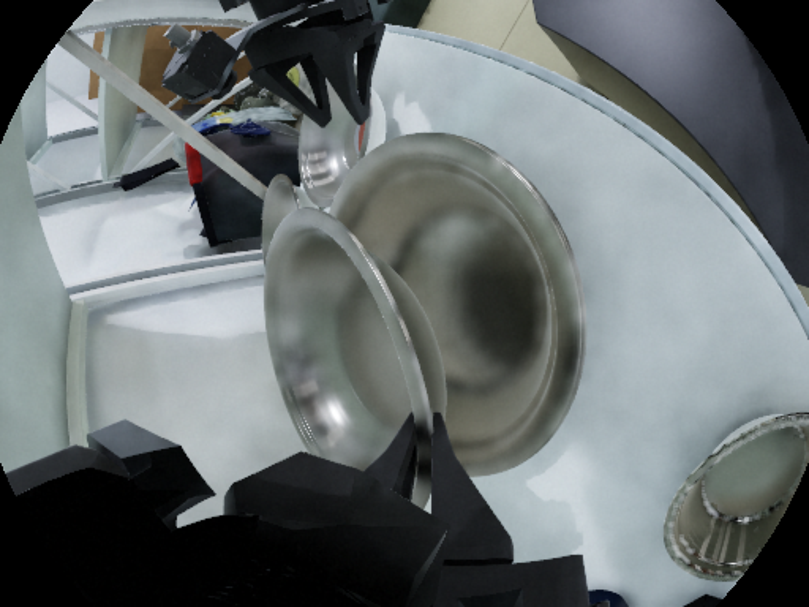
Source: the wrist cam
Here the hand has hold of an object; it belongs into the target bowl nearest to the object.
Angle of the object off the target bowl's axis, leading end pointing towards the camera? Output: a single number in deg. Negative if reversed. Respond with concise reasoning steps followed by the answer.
If it were straight, the object would be seen about 58° from end-on
It's seen about 57° from end-on
Its tail end leans 58 - 57 = 1° towards the camera, so its leading end points away from the camera
So: -1

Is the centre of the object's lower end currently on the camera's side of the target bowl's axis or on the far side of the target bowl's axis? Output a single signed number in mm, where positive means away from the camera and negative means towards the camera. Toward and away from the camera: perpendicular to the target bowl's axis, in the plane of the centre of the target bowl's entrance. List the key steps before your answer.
Leading end at (380, 356), target bowl at (400, 320)
Gap along the axis ≈ 6.4 mm
Pushed straight in, it lands at (387, 354)
Its miss has a component of 22.8 px away from the camera
Scale that way ≈ 0.79 px/mm
Offset = 22.8 / 0.79 = 28.9 mm
So: 28.9

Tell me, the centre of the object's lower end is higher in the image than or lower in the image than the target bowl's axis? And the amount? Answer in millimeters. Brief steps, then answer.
Leading end at (380, 356), target bowl at (400, 320)
Gap along the axis ≈ 6.4 mm
Pushed straight in, it lands at (387, 354)
Its miss has a component of 28.4 px down in the image
Scale that way ≈ 1.36 px/mm
Offset = 28.4 / 1.36 = 20.9 mm
So: Lower, 20.9 mm

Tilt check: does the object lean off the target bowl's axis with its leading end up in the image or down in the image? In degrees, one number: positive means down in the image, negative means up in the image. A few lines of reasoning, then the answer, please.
Leading end at (380, 356)
50 mm back along its center line: (322, 375)
If it were straight, that would be at (322, 376)
The difference has a component of 0.5 px up in the image
At about 1.47 px/mm, that's 0.5 / 1.47 = 0.3 mm
Its tail end leans asin(0.3 / 50) = 0° that way
So: 0
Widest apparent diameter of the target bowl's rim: 322 px
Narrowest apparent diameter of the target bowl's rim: 228 px
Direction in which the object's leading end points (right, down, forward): [0.75, -0.17, 0.64]
